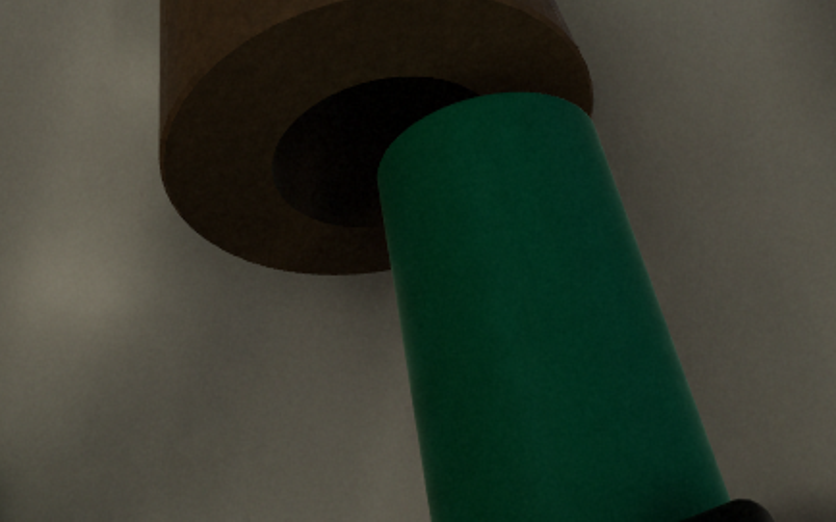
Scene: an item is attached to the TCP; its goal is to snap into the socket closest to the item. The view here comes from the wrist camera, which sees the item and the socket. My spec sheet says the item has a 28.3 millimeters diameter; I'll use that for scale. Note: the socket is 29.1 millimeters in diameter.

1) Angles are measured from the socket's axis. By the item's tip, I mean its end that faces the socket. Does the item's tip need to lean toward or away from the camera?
It needs to lean away from the camera.

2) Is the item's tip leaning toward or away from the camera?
It's leaning toward the camera.

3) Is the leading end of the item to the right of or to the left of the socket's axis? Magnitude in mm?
Right, 11.8 mm

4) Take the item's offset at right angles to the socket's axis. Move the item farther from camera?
No
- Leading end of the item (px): (487, 160)
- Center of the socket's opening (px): (390, 159)
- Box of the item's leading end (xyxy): [377, 89, 595, 218]
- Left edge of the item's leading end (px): (379, 186)
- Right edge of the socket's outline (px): (500, 127)
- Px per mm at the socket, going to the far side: 4.9
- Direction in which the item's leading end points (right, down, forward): [-0.20, -0.80, 0.56]
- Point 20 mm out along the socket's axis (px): (423, 297)
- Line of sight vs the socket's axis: 52 deg
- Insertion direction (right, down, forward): [-0.24, -0.74, 0.62]
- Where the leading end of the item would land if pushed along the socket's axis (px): (481, 143)
